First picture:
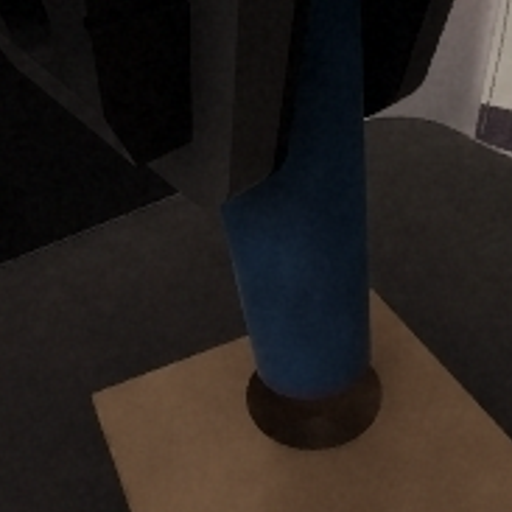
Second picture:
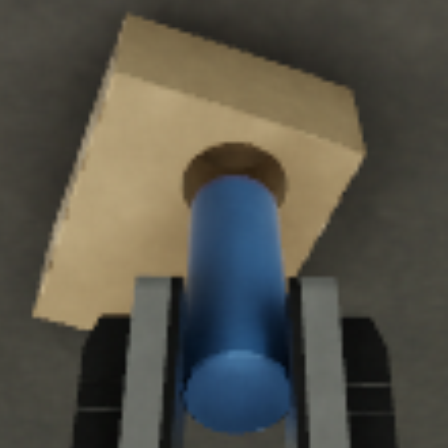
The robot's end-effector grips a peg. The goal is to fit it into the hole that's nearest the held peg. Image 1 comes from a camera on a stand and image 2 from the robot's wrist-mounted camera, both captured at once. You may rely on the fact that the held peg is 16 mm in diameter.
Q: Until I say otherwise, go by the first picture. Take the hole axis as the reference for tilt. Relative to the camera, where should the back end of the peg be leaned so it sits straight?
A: Toward the camera
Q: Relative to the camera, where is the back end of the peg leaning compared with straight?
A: Away from the camera
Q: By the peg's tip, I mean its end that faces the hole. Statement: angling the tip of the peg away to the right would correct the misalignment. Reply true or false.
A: false
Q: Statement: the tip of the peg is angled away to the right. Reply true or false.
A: true
